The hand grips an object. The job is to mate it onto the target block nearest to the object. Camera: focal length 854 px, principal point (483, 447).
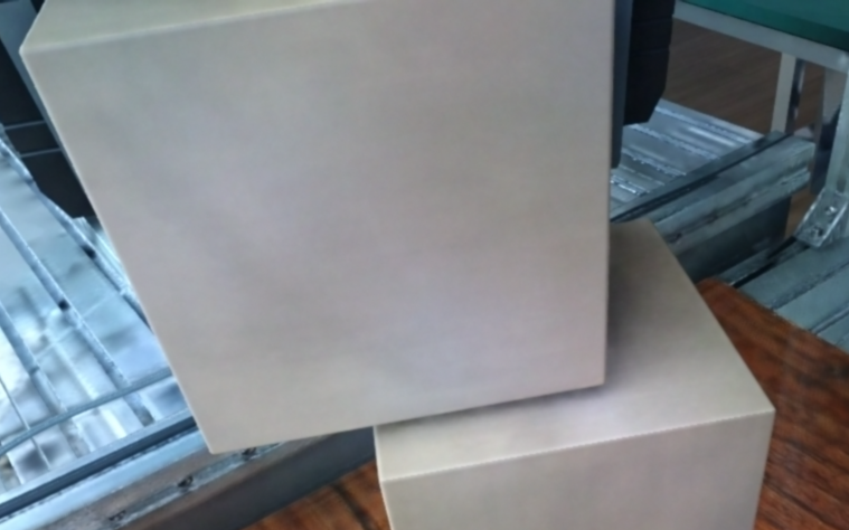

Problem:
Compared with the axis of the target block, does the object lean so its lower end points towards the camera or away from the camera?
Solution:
Away

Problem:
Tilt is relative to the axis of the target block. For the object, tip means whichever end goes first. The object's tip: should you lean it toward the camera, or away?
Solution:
toward

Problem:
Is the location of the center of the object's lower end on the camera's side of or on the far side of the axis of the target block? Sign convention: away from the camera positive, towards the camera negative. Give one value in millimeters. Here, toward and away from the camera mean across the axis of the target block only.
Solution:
7.0

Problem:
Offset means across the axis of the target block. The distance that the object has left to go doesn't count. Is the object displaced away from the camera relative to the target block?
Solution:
Yes

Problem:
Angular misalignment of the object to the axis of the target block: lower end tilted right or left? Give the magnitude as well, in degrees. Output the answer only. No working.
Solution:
Right, 1°

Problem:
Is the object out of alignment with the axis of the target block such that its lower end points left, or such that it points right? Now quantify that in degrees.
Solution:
Right, 1°

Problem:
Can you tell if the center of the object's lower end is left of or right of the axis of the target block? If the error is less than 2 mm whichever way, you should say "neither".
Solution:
Left

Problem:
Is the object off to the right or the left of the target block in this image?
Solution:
The left

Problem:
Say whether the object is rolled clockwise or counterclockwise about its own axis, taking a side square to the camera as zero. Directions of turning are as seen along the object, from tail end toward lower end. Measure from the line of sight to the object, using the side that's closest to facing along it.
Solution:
Clockwise

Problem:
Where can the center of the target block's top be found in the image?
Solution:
(537, 326)

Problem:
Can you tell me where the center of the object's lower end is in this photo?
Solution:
(393, 300)

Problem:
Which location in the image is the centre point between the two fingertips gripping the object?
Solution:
(365, 163)

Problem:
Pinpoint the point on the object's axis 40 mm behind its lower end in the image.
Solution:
(345, 67)

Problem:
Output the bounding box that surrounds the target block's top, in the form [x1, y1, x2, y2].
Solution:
[353, 215, 780, 482]

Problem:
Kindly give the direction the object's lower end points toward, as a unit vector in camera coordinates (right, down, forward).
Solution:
[0.09, 0.68, 0.73]

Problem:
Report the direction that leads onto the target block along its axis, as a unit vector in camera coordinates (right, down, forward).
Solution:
[0.09, 0.72, 0.68]

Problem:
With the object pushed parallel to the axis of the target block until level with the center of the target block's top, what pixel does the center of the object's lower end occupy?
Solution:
(397, 320)

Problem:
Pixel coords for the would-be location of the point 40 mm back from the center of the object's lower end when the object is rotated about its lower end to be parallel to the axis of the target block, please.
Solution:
(348, 60)
